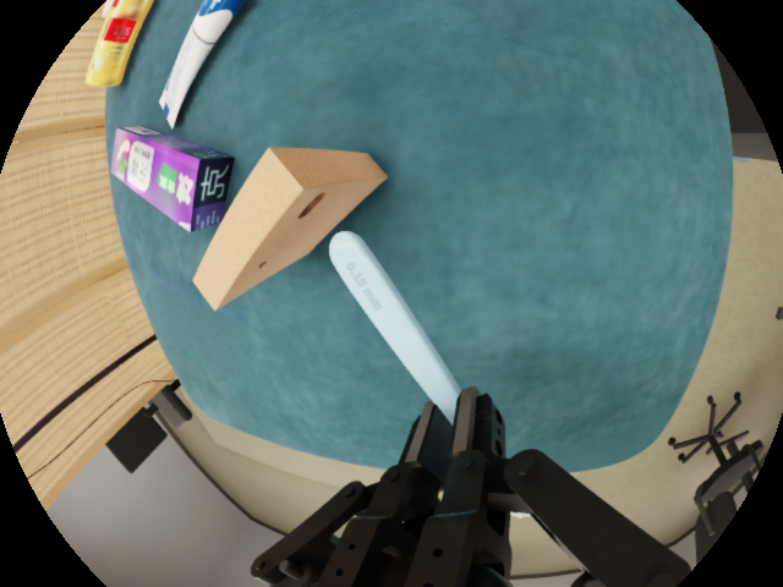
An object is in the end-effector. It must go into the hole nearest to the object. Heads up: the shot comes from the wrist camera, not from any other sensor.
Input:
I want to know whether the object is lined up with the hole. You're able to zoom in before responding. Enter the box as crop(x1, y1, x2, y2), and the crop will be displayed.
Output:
crop(230, 120, 430, 320)
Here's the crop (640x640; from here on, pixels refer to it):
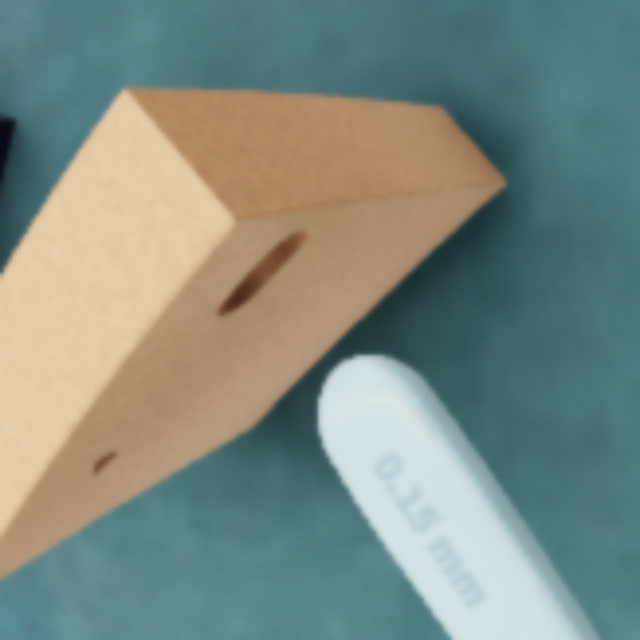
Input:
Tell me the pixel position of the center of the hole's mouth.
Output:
(262, 273)
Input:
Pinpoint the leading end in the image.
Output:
(341, 363)
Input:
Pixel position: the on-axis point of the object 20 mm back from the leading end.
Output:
(435, 507)
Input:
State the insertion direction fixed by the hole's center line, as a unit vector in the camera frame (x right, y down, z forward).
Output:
[-0.63, -0.76, -0.16]
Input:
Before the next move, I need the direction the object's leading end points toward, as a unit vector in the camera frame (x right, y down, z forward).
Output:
[-0.54, -0.83, -0.15]
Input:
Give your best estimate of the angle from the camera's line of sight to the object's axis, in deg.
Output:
82.6
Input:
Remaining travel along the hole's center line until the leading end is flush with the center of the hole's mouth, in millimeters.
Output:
16.4 mm
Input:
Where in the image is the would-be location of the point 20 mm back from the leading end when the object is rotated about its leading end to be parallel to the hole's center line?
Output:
(452, 495)
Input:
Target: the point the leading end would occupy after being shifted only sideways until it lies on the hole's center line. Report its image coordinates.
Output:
(344, 371)
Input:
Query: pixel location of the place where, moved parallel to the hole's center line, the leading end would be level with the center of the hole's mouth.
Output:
(254, 260)
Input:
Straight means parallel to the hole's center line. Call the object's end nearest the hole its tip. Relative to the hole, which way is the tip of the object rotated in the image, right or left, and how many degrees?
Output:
Right, 7.0 degrees
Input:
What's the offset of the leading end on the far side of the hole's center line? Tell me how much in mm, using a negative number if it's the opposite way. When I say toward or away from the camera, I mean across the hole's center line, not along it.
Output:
-7.1
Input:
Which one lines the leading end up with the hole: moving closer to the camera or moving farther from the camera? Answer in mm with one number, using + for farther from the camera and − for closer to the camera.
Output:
7.1
